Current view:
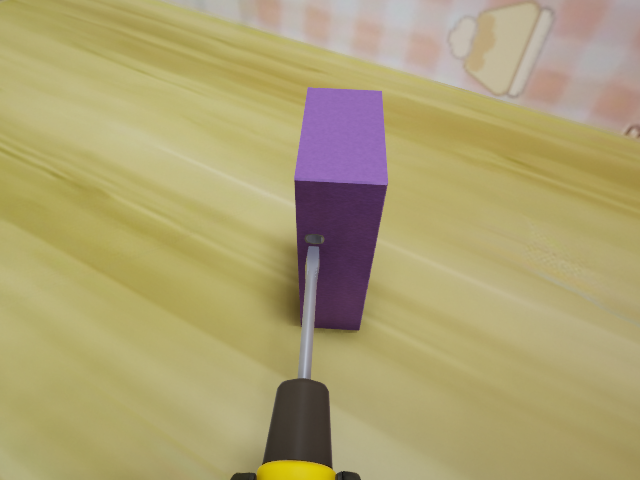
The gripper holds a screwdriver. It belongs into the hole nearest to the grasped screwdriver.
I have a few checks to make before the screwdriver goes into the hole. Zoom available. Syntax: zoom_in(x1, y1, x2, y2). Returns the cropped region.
zoom_in(260, 210, 400, 350)
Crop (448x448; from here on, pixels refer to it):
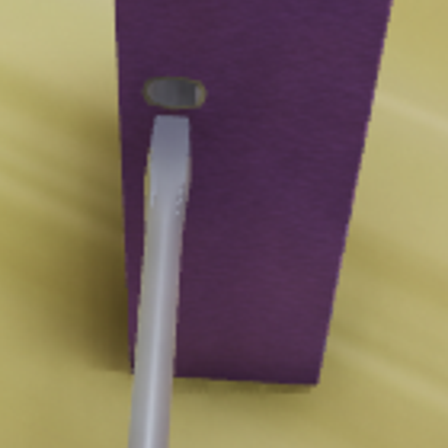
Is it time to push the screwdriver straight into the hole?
Not yet. Move the screwdriver 3.6 mm farther from the camera. Then slide it straight in.
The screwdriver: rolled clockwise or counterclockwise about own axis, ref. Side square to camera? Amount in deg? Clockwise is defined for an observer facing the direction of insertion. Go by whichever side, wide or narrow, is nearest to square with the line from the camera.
Can't tell exactly from this view: somewhere between 16 degrees clockwise and 13 degrees counterclockwise. A closer look or another angle would help.
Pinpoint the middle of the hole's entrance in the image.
(174, 92)
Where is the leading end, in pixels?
(172, 118)
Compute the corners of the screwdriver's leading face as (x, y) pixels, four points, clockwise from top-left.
(154, 114), (190, 116), (189, 122), (154, 120)
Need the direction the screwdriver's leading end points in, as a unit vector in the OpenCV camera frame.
[0.05, -0.75, 0.66]
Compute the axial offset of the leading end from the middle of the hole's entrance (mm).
6.3
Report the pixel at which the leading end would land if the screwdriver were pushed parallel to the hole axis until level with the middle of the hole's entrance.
(176, 70)
